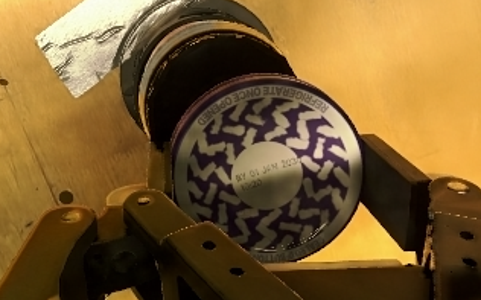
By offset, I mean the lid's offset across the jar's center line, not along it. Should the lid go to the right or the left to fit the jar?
It should go to the left.
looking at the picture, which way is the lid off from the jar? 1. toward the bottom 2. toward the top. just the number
1
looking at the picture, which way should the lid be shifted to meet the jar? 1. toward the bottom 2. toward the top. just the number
2
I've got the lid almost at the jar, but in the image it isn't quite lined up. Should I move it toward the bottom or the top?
top
